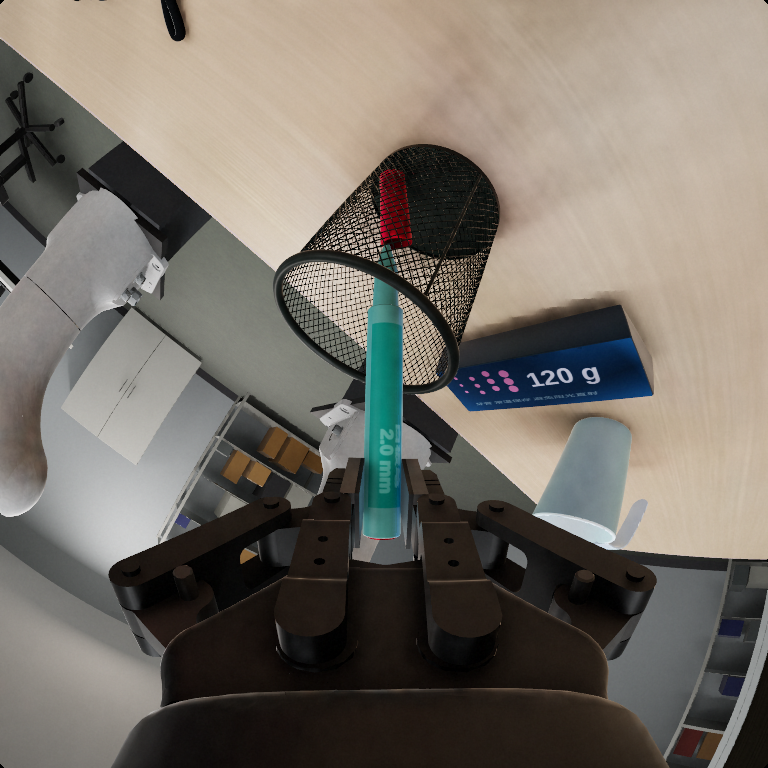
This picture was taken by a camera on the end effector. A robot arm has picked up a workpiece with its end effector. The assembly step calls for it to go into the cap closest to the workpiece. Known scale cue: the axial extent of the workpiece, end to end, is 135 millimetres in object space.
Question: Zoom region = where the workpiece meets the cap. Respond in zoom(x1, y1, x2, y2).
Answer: zoom(330, 190, 430, 290)
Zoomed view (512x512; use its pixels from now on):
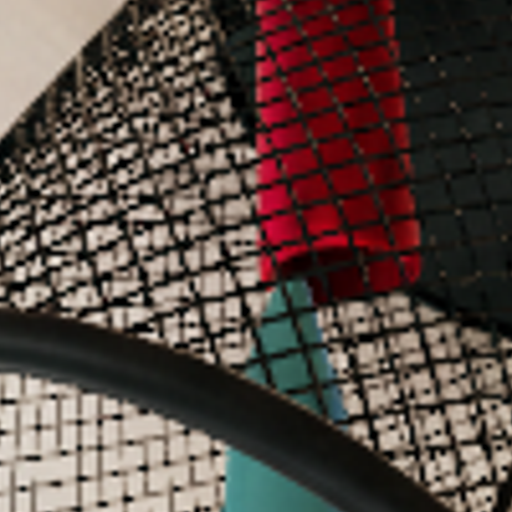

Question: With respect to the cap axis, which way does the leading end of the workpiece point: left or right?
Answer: right

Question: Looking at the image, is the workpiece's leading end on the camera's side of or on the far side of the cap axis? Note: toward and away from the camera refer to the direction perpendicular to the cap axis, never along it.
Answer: camera's side

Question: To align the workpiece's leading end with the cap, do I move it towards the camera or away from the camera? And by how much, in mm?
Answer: away, 9.8 mm

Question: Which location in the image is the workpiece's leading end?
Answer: (290, 281)

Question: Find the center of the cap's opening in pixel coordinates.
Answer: (340, 274)

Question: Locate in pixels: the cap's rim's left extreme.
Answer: (271, 278)

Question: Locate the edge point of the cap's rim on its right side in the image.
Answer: (409, 271)

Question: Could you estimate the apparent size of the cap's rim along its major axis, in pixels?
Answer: 136 px

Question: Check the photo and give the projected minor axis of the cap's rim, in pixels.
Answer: 54 px

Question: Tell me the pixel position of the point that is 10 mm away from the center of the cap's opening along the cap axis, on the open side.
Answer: (345, 365)

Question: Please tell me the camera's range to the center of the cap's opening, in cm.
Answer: 19.7 cm

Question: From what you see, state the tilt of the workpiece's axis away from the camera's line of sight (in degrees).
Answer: 58°

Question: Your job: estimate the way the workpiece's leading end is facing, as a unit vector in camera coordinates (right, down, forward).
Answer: [0.02, -0.98, 0.19]

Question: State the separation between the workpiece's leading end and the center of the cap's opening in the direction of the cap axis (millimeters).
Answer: 4.8 mm

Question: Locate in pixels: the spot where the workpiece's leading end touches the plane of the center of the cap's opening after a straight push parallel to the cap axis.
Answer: (288, 237)

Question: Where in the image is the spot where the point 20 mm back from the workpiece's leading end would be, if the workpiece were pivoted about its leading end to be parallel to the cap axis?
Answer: (300, 476)
